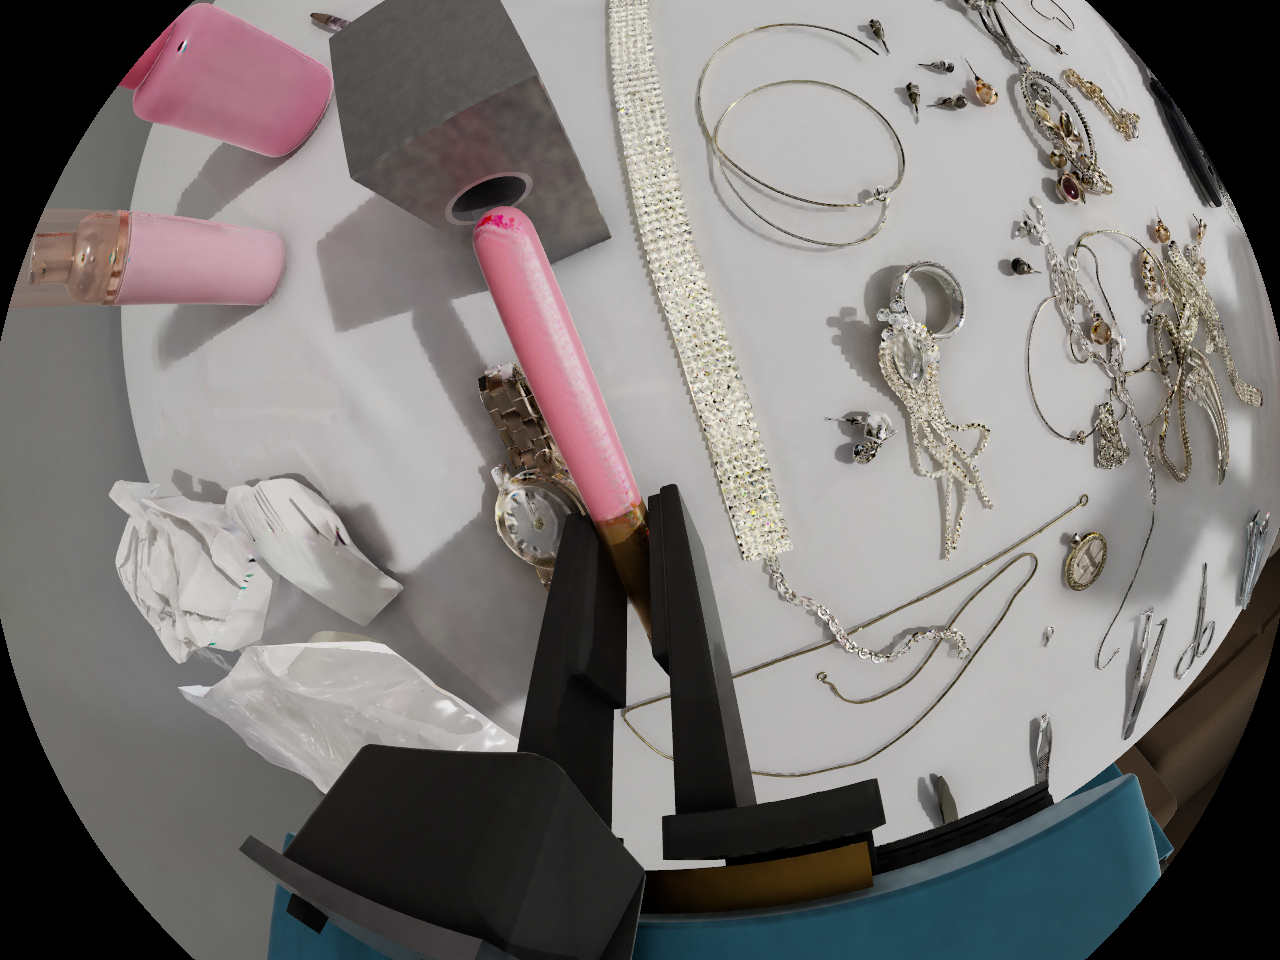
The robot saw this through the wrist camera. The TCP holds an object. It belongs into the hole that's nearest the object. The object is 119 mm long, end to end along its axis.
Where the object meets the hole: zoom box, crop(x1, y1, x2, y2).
crop(340, 70, 650, 380)
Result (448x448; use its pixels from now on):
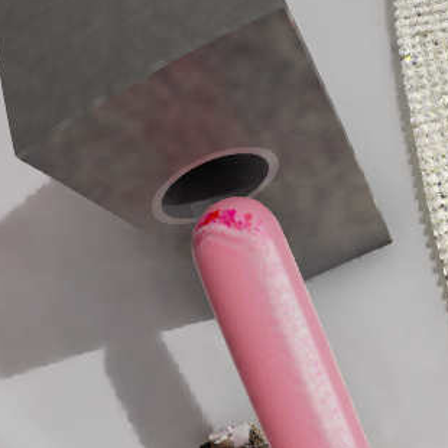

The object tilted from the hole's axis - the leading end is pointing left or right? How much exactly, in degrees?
Left, 1°

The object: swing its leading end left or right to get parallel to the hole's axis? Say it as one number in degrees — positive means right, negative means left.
1

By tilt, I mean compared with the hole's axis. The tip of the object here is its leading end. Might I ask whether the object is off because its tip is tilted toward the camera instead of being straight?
Yes

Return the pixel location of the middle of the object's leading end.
(220, 202)

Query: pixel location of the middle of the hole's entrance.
(215, 187)

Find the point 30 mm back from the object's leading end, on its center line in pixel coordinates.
(297, 389)

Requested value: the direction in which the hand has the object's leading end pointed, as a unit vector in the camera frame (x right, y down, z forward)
[-0.35, -0.86, -0.37]

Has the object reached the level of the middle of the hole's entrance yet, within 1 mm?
Yes

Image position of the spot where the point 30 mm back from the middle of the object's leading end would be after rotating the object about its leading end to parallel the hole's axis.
(291, 386)

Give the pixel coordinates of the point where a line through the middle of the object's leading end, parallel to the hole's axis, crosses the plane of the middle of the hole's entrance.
(218, 197)

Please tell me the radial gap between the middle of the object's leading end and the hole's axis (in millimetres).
3 mm
